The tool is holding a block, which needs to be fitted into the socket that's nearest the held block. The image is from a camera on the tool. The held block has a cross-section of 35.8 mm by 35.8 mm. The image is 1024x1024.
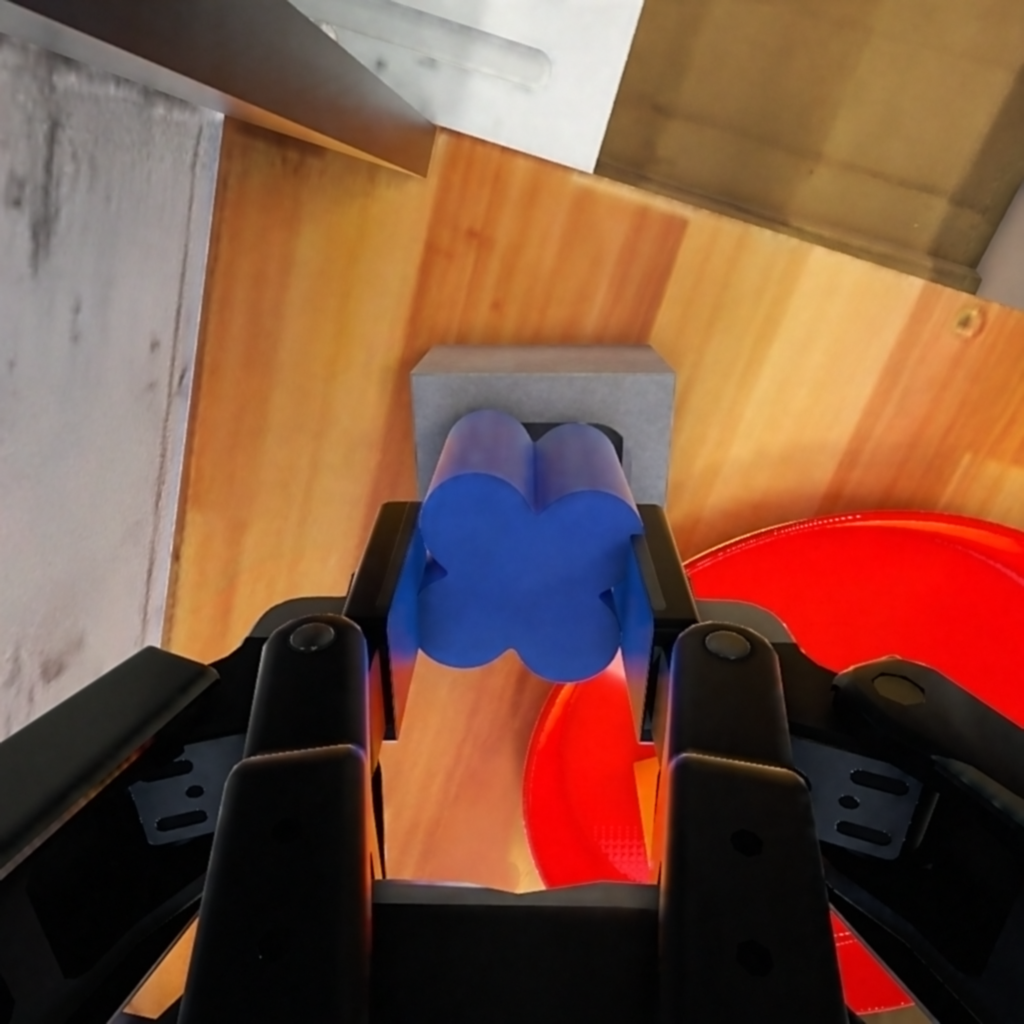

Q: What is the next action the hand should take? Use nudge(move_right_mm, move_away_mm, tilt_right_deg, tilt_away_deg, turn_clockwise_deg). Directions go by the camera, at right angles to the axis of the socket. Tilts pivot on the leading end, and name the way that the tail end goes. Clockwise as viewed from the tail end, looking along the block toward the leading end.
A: nudge(4.7, 3.0, -1, -1, -9)

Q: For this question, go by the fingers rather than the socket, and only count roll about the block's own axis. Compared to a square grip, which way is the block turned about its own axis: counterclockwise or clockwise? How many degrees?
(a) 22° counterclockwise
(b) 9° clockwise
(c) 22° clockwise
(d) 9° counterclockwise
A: b
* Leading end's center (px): (524, 497)
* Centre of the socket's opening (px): (546, 503)
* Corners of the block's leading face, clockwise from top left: (450, 402), (625, 429), (591, 583), (431, 560)
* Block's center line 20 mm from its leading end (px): (524, 536)
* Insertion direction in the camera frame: [0.03, -0.37, 0.93]
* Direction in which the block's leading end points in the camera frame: [0.02, -0.38, 0.92]
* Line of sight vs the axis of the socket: 21°
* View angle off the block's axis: 21°
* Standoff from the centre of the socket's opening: 5 mm
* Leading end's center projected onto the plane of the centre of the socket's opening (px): (524, 490)
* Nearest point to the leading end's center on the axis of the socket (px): (546, 511)
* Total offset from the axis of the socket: 6 mm
